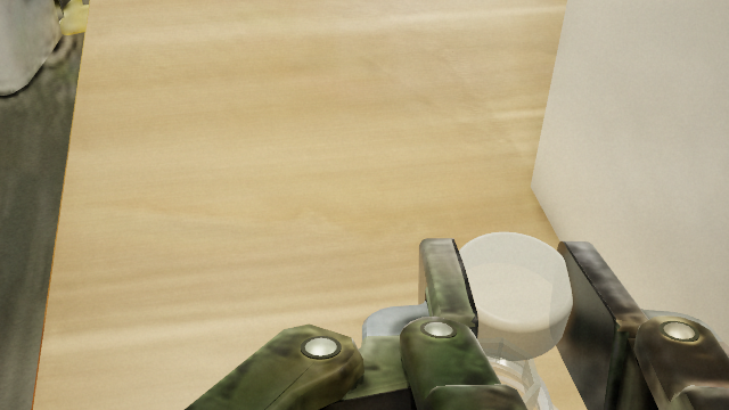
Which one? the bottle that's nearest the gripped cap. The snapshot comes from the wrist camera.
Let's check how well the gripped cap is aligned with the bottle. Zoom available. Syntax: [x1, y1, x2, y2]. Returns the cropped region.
[400, 170, 640, 410]
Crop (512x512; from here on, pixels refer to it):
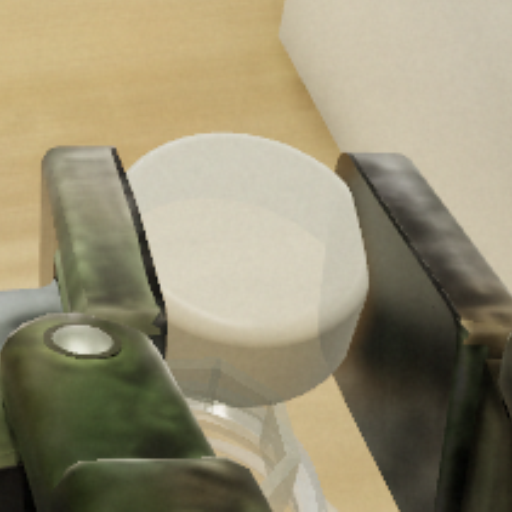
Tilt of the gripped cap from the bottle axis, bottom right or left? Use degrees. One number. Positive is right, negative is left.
-1.4
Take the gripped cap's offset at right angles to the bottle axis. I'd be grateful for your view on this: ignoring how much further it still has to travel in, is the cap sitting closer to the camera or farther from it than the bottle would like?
farther
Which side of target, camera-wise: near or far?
Far.
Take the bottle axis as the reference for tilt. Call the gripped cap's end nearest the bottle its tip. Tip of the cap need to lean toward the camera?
Yes
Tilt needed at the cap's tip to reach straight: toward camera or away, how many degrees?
Toward, 5.1°
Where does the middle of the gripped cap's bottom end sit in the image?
(224, 297)
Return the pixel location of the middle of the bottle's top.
(200, 431)
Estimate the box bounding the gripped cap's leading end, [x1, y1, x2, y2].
[96, 198, 355, 407]
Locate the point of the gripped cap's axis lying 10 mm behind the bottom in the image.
(240, 233)
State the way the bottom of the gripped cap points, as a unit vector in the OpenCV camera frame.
[-0.02, 0.70, 0.72]
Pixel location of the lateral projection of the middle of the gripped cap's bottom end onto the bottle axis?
(218, 340)
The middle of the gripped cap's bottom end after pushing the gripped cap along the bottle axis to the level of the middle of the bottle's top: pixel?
(206, 387)
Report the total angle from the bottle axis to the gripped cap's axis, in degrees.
5.2 deg
